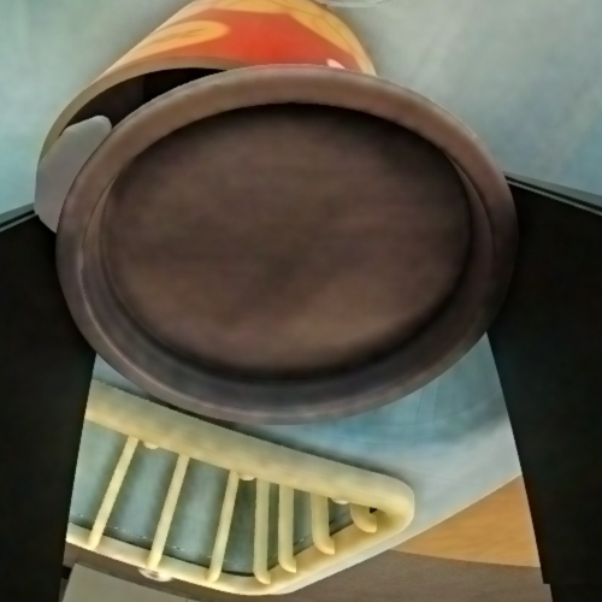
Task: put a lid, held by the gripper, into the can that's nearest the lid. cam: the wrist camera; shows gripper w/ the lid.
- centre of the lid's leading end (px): (287, 260)
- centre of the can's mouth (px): (209, 240)
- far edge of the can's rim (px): (189, 350)
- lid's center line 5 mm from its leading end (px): (289, 282)
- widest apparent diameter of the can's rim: 356 px
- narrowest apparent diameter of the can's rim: 278 px
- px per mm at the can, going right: 6.2
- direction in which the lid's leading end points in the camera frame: [-0.02, -0.54, 0.84]
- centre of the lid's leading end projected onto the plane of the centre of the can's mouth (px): (290, 242)
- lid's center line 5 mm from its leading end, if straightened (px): (284, 282)
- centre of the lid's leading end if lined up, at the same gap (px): (203, 258)
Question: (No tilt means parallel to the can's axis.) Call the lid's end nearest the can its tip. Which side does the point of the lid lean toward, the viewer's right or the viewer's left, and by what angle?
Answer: The viewer's left, 8°
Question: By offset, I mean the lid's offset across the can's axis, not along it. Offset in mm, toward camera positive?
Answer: 4 mm
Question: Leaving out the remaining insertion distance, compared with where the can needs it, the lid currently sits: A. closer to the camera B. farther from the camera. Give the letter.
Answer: A
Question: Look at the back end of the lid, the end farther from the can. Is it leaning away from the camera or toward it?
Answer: Toward it
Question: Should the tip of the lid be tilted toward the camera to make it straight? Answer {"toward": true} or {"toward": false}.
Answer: {"toward": true}
